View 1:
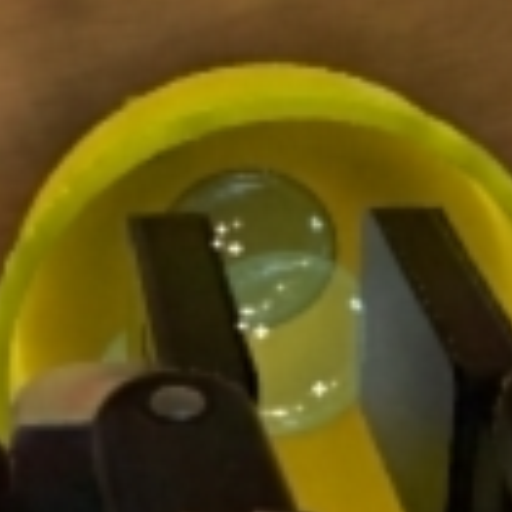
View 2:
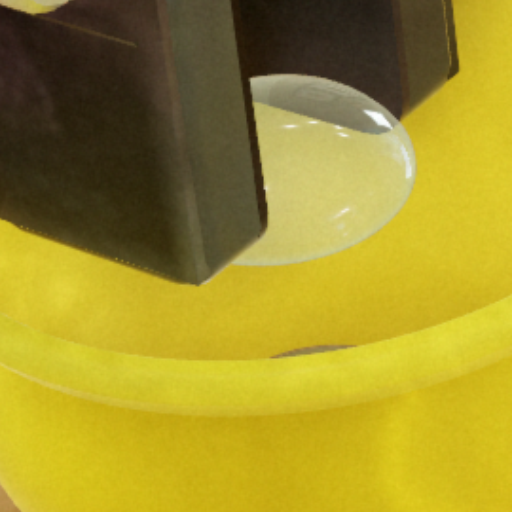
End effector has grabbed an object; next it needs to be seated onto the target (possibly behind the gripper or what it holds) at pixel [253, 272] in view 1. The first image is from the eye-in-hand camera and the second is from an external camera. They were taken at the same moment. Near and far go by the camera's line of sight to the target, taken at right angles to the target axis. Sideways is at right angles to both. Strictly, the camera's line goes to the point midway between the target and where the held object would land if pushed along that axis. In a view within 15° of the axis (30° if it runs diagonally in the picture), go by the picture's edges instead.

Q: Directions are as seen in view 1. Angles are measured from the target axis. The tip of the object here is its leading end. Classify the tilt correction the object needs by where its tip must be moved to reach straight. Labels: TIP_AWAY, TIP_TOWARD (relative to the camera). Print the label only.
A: TIP_AWAY

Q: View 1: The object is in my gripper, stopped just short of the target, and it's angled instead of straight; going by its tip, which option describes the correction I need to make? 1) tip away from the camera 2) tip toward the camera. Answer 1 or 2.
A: 1

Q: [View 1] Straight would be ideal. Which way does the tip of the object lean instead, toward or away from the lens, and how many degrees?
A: Toward the lens, 3°
